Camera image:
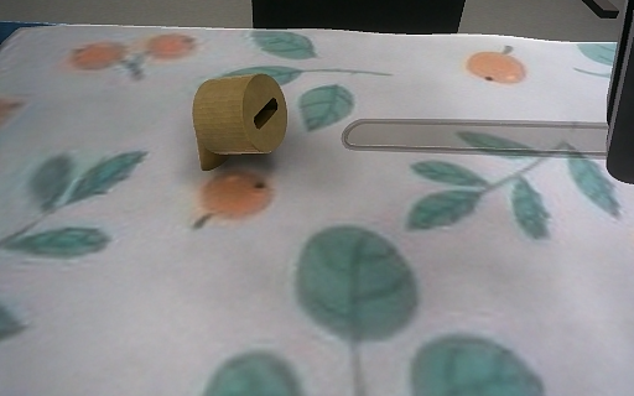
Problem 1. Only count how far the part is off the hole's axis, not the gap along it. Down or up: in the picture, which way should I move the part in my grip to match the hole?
up
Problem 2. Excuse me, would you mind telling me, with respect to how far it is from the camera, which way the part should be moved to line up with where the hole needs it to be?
Farther from the camera
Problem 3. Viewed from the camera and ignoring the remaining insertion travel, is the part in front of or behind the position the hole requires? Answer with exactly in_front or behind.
in_front
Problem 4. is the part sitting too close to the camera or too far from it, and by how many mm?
too close to the camera, 5 mm
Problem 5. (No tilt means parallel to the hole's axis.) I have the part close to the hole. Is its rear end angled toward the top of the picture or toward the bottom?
Bottom
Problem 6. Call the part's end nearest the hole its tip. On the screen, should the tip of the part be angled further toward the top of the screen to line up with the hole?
No
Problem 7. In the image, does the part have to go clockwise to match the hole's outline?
Yes.
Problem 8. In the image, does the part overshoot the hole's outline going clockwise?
No.
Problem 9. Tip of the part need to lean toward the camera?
No
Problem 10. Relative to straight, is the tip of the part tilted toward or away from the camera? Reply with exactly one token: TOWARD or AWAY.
TOWARD
